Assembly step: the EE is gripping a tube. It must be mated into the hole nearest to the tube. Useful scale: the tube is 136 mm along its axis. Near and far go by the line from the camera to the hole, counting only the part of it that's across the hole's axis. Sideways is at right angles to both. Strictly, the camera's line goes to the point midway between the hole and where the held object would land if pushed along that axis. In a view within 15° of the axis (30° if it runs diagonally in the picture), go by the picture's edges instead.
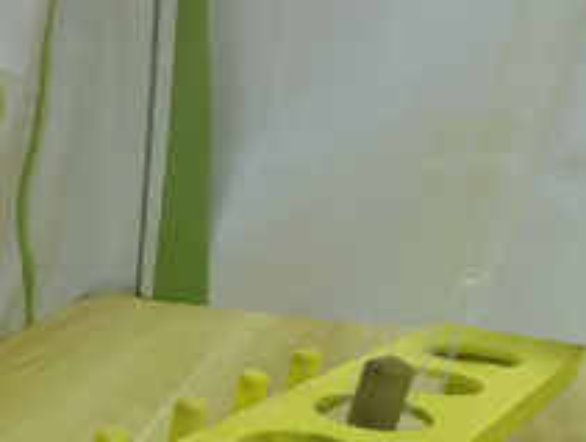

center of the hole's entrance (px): (471, 354)
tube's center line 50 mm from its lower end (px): (537, 63)
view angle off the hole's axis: 77°
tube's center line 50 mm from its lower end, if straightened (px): (536, 59)
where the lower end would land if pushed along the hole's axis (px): (443, 350)
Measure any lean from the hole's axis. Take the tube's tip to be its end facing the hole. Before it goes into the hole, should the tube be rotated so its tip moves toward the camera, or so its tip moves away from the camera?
It should be rotated so its tip moves away from the camera.
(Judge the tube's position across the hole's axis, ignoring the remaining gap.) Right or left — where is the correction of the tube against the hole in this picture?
Right
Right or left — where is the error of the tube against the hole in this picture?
Left
